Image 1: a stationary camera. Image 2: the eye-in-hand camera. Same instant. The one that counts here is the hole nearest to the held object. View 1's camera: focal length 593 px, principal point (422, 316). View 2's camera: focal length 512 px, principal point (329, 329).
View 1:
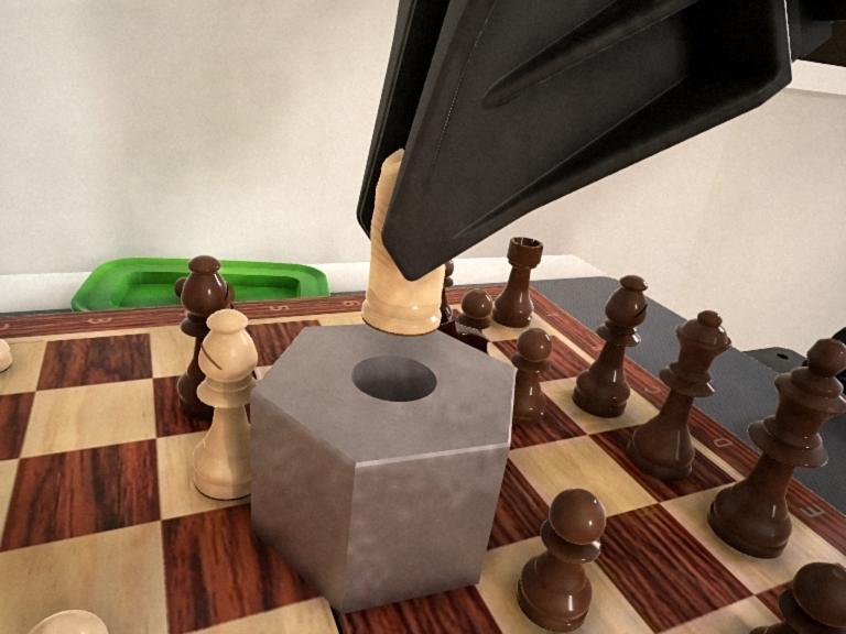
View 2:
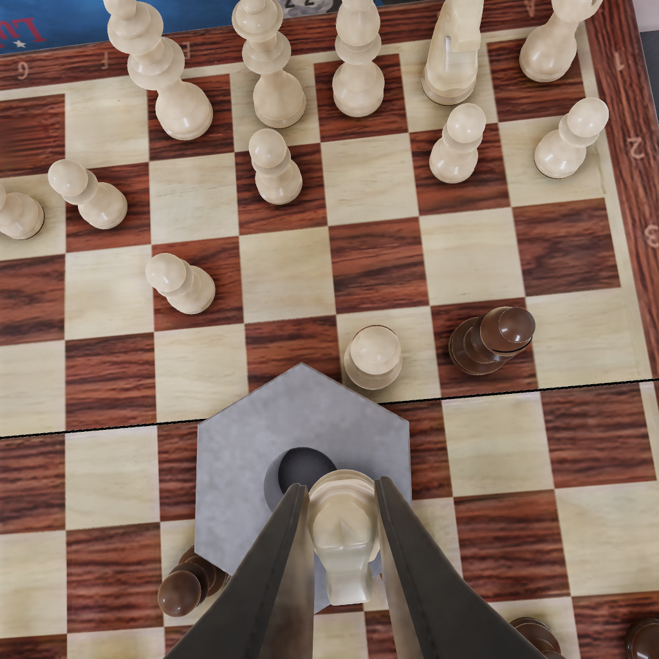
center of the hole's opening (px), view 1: (394, 377)
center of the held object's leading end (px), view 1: (400, 318)
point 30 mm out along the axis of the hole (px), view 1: (409, 245)
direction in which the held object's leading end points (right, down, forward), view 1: [-0.13, 0.91, 0.40]
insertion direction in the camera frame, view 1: [-0.12, 0.89, 0.43]
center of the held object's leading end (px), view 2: (345, 510)
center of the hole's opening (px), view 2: (302, 486)
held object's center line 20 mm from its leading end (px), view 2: (345, 534)
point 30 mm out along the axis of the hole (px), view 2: (283, 511)
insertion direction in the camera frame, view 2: [0.06, 0.16, 0.99]
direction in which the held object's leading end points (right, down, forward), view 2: [0.03, 0.14, 0.99]
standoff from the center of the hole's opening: 9 mm
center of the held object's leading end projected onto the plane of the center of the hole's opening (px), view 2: (346, 503)
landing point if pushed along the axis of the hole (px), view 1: (396, 352)
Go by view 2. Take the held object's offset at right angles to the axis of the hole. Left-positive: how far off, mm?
-11 mm
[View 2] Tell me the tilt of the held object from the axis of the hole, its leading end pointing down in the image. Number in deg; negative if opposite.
-1
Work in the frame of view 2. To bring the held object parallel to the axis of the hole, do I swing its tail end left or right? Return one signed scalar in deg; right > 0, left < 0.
-1
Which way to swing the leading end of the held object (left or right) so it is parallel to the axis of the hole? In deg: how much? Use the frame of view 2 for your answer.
1° right
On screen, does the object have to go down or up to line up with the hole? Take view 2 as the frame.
Up
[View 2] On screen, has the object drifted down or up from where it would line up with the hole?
Down
